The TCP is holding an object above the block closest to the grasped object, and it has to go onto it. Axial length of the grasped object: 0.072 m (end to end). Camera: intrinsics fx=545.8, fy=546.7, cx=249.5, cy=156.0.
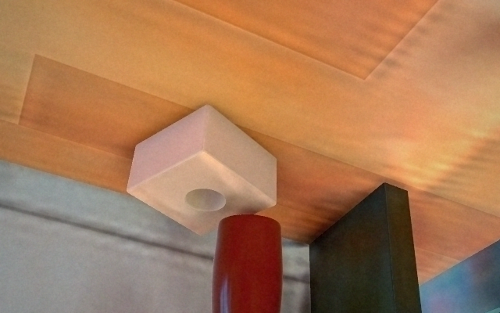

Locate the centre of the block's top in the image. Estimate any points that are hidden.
[201, 198]

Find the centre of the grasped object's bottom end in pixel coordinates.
[249, 224]

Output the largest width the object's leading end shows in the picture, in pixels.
63 px

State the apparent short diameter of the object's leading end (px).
22 px

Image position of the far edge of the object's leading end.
[247, 235]

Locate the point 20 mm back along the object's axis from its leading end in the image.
[246, 298]

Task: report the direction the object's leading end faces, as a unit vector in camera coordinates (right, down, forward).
[0.04, -0.89, 0.46]

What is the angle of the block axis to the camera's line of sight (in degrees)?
57°

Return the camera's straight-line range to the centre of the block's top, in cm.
15.0 cm

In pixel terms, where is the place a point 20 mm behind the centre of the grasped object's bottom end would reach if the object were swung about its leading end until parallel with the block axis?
[246, 293]

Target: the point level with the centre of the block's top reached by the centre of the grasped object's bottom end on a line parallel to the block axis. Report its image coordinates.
[250, 208]

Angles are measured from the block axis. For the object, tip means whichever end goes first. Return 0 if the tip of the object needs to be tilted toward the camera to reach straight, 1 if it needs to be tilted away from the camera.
1

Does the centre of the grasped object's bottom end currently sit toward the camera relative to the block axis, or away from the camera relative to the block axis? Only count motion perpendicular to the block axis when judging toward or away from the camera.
Away

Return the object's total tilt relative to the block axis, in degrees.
11°
